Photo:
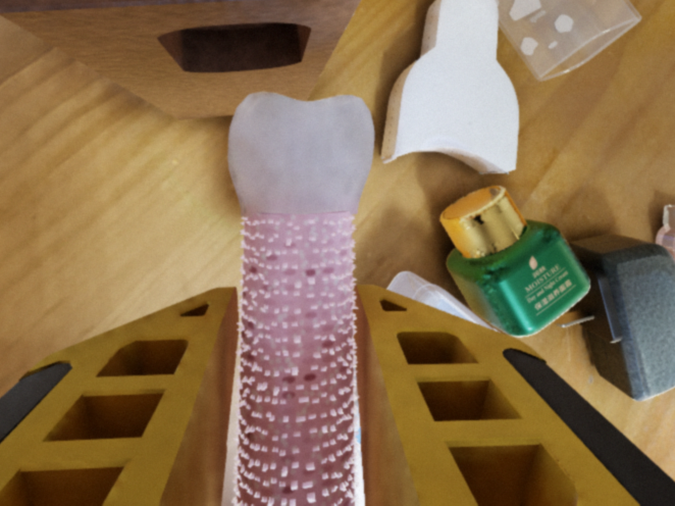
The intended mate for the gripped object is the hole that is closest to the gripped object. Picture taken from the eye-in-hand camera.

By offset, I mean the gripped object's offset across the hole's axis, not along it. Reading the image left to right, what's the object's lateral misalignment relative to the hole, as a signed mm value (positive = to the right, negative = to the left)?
+11.3 mm
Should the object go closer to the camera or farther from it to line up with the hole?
Closer
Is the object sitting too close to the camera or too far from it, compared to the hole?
Too far
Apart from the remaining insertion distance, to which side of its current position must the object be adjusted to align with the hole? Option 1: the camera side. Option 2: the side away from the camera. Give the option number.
1
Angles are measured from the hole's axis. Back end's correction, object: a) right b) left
a
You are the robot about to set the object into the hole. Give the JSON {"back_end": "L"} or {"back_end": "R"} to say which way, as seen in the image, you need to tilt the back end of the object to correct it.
{"back_end": "R"}
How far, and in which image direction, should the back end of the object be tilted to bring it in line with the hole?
7° to the right
